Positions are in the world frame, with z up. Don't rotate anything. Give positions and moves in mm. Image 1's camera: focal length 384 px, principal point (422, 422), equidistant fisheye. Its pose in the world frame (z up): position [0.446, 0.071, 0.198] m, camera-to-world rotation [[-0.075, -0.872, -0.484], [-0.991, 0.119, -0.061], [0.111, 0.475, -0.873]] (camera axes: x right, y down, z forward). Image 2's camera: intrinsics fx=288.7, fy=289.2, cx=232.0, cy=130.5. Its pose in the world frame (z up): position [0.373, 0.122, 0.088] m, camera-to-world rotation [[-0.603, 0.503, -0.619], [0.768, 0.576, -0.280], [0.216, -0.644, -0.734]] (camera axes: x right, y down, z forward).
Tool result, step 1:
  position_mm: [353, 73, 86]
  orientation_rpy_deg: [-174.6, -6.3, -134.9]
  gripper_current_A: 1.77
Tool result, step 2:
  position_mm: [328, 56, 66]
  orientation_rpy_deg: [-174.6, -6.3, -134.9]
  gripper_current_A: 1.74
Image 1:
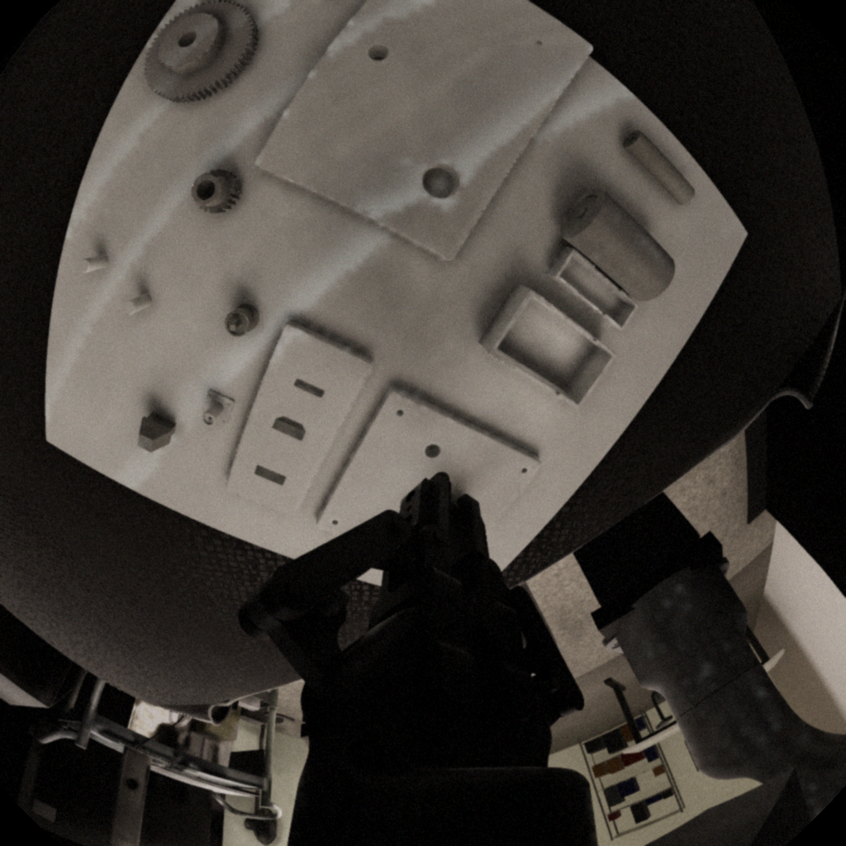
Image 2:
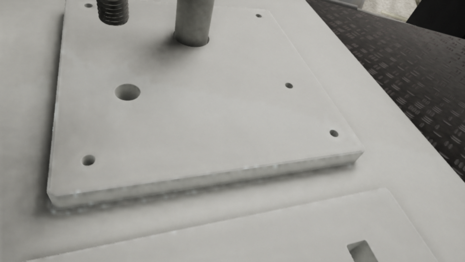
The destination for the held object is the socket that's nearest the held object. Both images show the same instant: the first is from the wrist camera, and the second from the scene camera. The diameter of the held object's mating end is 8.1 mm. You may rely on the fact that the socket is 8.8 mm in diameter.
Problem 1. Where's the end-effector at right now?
[328, 56, 66]
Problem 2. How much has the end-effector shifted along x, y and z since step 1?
[-25, -17, -20]
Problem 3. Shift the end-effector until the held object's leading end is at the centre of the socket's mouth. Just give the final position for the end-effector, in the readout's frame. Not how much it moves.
[326, 57, 36]
